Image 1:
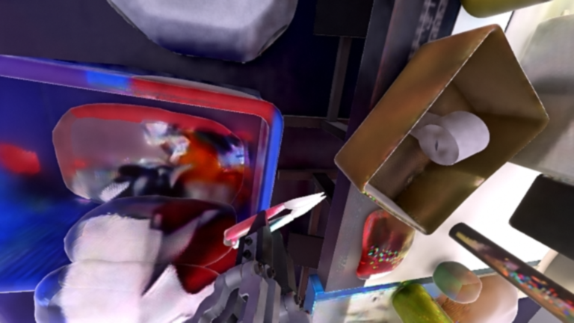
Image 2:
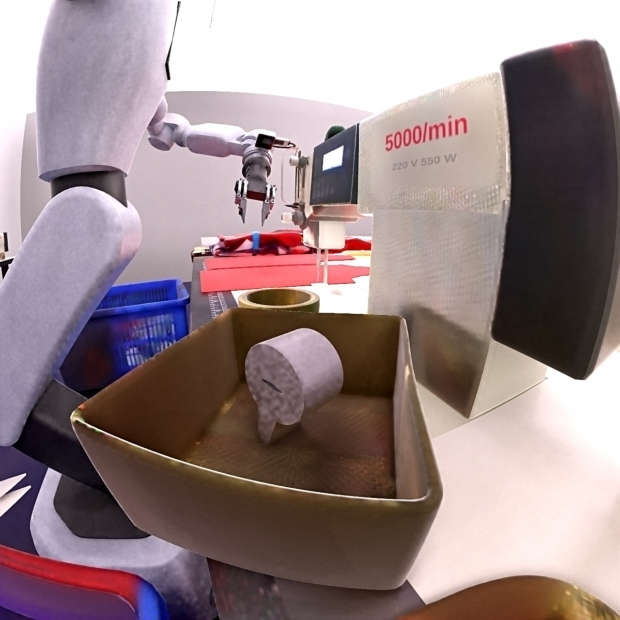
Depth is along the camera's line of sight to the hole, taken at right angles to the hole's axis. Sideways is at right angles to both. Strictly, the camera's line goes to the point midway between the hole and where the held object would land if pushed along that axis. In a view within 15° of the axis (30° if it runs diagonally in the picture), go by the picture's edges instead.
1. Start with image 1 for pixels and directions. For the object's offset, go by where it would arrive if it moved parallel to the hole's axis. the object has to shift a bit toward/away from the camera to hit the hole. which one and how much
away, 3 mm
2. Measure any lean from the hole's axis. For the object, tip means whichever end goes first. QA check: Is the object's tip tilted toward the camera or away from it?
The tip is tilted 10° toward the camera.
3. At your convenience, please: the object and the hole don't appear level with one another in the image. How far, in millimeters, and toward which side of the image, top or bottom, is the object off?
Toward the top, 3 mm
